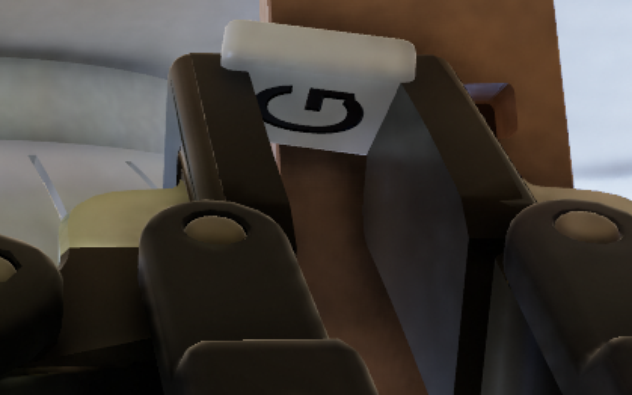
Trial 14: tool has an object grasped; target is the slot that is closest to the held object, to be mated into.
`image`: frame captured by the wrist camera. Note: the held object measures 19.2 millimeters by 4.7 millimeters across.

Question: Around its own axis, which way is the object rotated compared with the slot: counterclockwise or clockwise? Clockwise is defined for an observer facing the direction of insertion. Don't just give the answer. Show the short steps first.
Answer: Across its leading end, its midline runs from [211, 119] to [385, 142]
Matched to the slot, that would run from [210, 131] to [385, 129]
So it's rolled about 9° clockwise
=> Clockwise
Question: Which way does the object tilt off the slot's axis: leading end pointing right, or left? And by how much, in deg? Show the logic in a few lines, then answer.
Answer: Leading end at [298, 130]
10 mm back along its center line: [309, 88]
If it were straight, that would be at [305, 112]
The difference has a component of 5.3 px right
At about 9.7 px/mm, that's 5.3 / 9.7 = 0.5 mm
Its rear end leans asin(0.5 / 10) = 3° that way, so its leading end points left
=> Left, 3°
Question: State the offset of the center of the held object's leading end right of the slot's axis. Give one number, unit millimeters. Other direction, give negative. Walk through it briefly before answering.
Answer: Leading end at [298, 130], slot at [421, 113]
Gap along the axis ≈ 3.0 mm
Pushed straight in, it lands at [296, 135]
Its miss has a component of 126.9 px left
Scale that way ≈ 9.08 px/mm
Offset = 126.9 / 9.08 = 14.0 mm
=> -14.0
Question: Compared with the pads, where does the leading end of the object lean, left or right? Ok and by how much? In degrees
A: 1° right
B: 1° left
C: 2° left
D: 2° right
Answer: D
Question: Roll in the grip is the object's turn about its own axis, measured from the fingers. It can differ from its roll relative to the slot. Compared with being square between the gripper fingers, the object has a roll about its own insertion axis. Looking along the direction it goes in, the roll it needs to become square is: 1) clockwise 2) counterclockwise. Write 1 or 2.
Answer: 2
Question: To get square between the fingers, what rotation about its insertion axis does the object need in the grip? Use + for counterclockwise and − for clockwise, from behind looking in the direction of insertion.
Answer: 9°
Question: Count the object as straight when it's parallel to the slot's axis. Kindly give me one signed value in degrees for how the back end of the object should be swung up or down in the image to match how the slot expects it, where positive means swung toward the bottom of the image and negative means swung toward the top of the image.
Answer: +15°
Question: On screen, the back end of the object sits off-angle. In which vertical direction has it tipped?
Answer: Up
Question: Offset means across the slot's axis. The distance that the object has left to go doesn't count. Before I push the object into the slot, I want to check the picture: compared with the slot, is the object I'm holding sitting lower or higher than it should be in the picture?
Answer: lower
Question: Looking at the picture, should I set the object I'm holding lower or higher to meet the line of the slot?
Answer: higher
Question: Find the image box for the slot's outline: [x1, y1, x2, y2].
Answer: [325, 82, 519, 144]
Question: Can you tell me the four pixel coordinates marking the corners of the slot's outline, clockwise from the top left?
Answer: [325, 88], [513, 82], [519, 138], [329, 144]
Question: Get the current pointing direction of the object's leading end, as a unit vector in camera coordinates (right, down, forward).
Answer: [0.01, 0.52, 0.85]
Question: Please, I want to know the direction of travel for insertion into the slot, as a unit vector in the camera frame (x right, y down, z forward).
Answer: [0.07, 0.28, 0.96]
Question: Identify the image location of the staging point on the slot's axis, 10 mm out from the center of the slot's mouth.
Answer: [436, 94]
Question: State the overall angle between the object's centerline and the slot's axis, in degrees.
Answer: 15°
